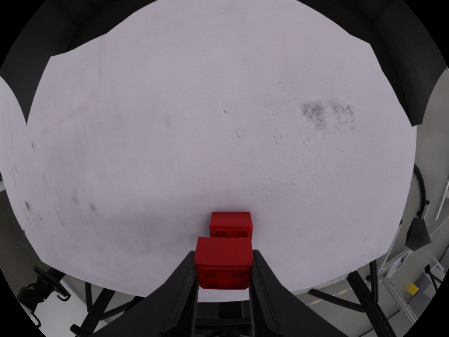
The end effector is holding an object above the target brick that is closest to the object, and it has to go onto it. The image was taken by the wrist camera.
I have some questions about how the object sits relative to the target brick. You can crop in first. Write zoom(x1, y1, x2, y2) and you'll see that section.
zoom(150, 180, 280, 310)
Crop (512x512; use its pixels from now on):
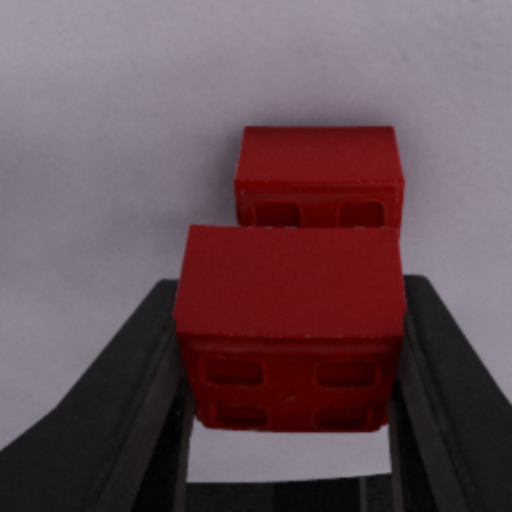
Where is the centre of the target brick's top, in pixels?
(318,251)
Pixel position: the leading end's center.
(293,285)
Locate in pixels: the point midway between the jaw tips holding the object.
(292,302)
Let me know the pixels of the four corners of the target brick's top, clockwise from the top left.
(239,191), (399,191), (388,300), (247,300)
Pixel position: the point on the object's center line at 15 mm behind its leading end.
(291,364)
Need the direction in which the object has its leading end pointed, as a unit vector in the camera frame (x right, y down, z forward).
[0.03, -0.45, 0.89]
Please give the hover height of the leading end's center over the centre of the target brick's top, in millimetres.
17
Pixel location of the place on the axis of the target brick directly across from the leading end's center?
(319,315)
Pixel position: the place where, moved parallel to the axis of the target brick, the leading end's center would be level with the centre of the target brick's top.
(296,222)
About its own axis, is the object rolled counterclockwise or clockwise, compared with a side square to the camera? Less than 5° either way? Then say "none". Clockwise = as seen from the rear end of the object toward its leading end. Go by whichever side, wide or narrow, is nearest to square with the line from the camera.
none
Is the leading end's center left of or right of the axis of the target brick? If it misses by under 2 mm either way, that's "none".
Left
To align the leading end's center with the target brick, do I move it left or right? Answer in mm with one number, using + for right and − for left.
+4
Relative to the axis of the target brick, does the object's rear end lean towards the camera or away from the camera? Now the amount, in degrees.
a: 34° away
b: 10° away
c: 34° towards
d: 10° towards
b
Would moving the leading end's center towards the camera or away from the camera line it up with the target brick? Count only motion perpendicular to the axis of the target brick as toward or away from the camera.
Away
